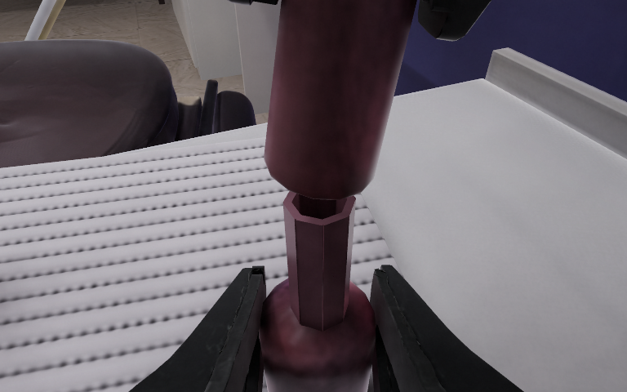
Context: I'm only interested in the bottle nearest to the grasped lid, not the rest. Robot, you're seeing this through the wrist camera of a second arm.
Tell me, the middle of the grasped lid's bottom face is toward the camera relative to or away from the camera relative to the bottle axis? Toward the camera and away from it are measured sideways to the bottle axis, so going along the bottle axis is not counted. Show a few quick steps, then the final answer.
Lower end at (318, 167), bottle at (319, 200)
Gap along the axis ≈ 10.2 mm
Pushed straight on, it lands at (318, 219)
Its miss has a component of 19.2 px toward the camera
Scale that way ≈ 3.99 px/mm
Offset = 19.2 / 3.99 = 4.8 mm
Answer: Toward
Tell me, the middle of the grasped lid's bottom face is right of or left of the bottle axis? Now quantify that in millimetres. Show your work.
Lower end at (318, 167), bottle at (319, 200)
Gap along the axis ≈ 10.2 mm
Pushed straight on, it lands at (318, 219)
Its miss has a component of 1.4 px left
Scale that way ≈ 6.04 px/mm
Offset = 1.4 / 6.04 = 0.2 mm
Answer: Left, 0.2 mm
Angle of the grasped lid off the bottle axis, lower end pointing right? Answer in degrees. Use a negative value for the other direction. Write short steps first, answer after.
Lower end at (318, 167)
20 mm back along its center line: (343, 26)
If it were straight, that would be at (320, 26)
The difference has a component of 23.9 px right
At about 8.64 px/mm, that's 23.9 / 8.64 = 2.8 mm
Its upper end leans asin(2.8 / 20) = 8° that way, so its lower end points left
Answer: -8
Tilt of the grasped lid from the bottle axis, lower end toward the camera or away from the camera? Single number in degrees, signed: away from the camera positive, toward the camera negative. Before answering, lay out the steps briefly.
If it were straight, the grasped lid would be seen about 54° from end-on
It's seen about 57° from end-on
Its upper end leans 57 - 54 = 3° away from the camera, so its lower end points toward the camera
Answer: -3
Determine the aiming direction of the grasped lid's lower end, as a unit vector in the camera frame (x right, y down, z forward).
[-0.14, 0.78, 0.60]
